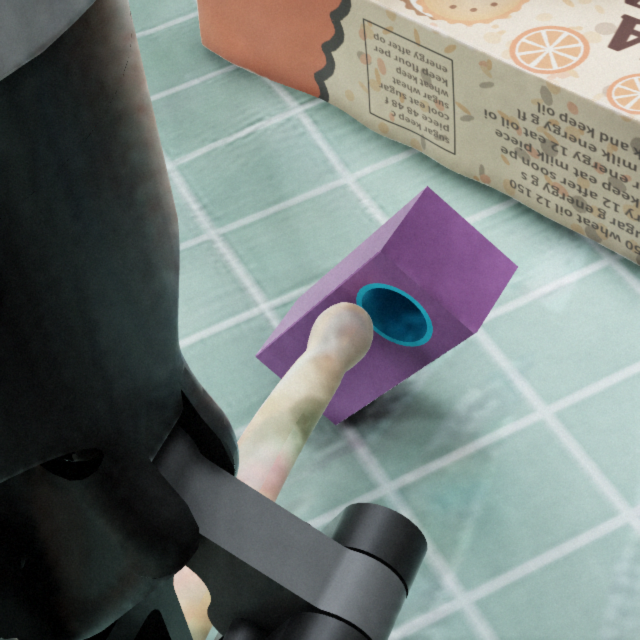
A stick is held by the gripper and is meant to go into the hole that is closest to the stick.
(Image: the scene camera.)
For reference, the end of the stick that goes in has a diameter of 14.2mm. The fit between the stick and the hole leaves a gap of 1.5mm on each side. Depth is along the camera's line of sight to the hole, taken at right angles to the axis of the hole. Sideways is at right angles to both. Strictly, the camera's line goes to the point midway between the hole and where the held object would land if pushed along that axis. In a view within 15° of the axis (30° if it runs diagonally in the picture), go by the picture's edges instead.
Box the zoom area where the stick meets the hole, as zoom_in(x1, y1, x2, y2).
zoom_in(260, 240, 540, 520)
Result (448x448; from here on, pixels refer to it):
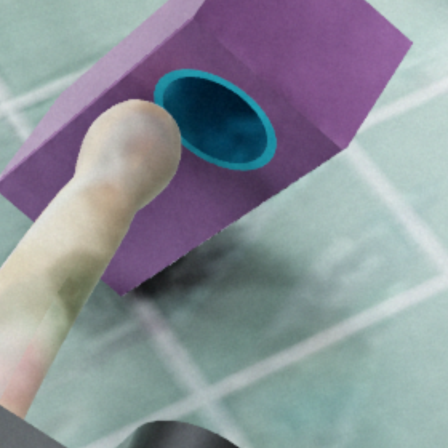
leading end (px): [153, 114]
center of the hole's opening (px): [214, 120]
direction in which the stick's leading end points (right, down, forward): [0.39, -0.68, 0.62]
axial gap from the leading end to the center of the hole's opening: 2.1 mm
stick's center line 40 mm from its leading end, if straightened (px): [16, 306]
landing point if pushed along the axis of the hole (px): [160, 104]

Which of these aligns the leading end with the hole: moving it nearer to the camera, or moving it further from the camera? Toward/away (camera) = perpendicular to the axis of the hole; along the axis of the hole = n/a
nearer

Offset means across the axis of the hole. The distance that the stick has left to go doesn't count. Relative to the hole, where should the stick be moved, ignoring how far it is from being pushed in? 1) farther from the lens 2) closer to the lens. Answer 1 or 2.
2

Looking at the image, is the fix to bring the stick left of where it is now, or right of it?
The fix is to bring it right.

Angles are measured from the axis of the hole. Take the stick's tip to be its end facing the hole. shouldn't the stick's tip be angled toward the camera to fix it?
yes

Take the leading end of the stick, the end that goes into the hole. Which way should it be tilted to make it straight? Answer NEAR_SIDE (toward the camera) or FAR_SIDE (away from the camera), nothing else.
NEAR_SIDE
